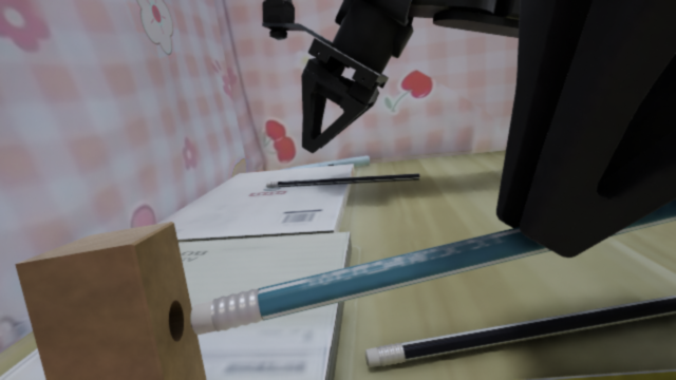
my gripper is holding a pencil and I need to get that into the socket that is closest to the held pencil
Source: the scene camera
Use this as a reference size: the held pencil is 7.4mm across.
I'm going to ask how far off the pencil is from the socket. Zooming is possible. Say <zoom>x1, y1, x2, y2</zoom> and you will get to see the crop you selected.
<zoom>150, 190, 340, 380</zoom>
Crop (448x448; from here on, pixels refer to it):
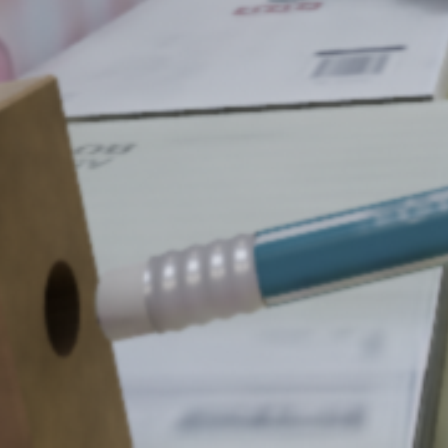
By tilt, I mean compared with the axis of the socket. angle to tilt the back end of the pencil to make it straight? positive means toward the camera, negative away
-5°
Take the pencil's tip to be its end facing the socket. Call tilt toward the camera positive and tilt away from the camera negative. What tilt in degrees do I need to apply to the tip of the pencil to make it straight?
+5°
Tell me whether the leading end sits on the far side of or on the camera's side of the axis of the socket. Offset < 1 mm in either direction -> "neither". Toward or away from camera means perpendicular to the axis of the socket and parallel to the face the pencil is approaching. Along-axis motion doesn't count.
Camera's side
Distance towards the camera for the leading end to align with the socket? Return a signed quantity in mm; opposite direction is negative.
-2.0
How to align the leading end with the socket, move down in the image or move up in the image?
Up
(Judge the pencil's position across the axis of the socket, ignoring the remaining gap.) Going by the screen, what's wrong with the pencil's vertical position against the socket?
It's low
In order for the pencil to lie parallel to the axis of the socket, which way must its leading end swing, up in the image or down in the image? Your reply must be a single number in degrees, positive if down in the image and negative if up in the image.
-2
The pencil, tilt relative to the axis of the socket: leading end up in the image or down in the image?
Down
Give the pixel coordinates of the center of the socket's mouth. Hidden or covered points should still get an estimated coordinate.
(63, 307)
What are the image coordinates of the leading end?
(105, 307)
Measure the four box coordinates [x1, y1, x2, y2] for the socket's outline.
[44, 259, 79, 357]
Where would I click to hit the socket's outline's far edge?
(79, 304)
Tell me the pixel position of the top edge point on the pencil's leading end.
(102, 271)
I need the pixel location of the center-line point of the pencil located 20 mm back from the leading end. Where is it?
(312, 257)
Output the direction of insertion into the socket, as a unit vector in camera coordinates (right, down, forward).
[-0.98, 0.16, -0.14]
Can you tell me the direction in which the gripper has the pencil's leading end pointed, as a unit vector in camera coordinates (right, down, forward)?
[-0.97, 0.21, -0.07]
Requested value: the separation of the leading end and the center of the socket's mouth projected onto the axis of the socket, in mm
4.6
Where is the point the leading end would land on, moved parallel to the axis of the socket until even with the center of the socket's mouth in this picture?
(55, 317)
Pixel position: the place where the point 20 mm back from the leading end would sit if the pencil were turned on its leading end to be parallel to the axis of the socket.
(315, 263)
